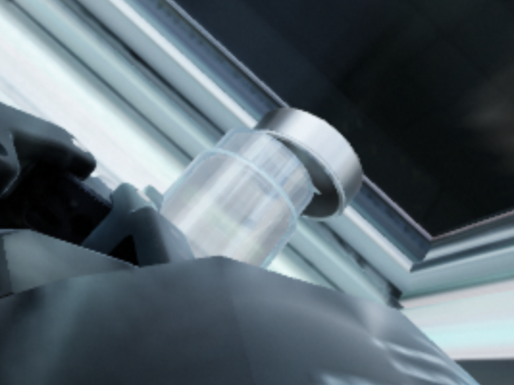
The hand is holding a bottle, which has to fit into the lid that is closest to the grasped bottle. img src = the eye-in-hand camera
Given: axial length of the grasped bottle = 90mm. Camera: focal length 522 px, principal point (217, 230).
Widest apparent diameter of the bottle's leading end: 108 px
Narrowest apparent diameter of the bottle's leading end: 53 px
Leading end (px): (267, 168)
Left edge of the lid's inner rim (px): (246, 143)
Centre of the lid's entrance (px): (290, 178)
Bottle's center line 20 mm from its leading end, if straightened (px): (234, 208)
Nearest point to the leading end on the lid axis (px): (285, 184)
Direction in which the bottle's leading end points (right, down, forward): [0.59, -0.72, 0.35]
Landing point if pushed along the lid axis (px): (271, 163)
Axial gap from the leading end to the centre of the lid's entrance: 2.8 mm
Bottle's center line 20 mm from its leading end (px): (234, 208)
